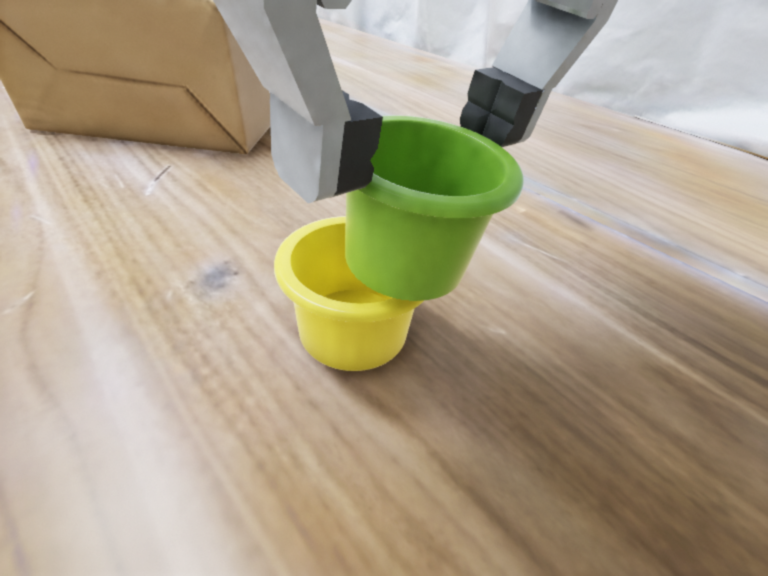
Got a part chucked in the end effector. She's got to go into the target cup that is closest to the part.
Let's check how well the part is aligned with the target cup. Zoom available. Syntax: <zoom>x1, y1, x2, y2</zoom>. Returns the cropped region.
<zoom>250, 120, 610, 480</zoom>
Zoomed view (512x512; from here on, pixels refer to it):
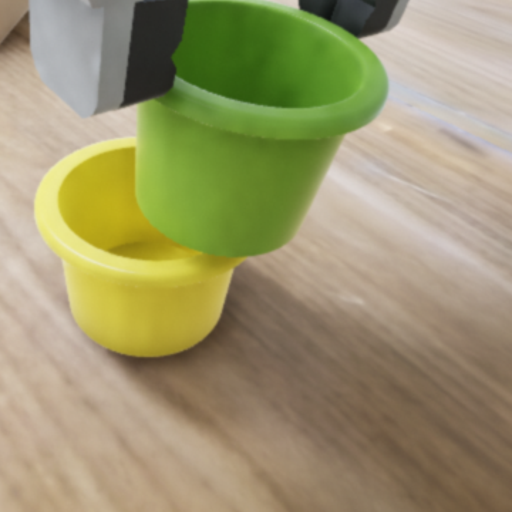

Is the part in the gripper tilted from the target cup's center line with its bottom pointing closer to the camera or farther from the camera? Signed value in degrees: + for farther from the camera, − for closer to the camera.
3

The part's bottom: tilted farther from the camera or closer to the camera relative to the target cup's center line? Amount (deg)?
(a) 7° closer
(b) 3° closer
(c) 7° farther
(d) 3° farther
d

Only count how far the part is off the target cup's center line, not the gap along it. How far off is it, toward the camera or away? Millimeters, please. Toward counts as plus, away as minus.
+3.4 mm
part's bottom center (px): [220, 196]
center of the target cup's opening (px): [152, 194]
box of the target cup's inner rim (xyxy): [57, 144, 244, 259]
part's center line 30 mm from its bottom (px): [248, 78]
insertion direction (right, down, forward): [-0.09, 0.75, 0.66]
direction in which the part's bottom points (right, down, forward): [-0.14, 0.71, 0.69]
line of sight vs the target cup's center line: 53°
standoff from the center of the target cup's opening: 4.1 mm
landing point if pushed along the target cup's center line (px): [218, 210]
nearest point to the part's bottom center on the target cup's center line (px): [153, 181]
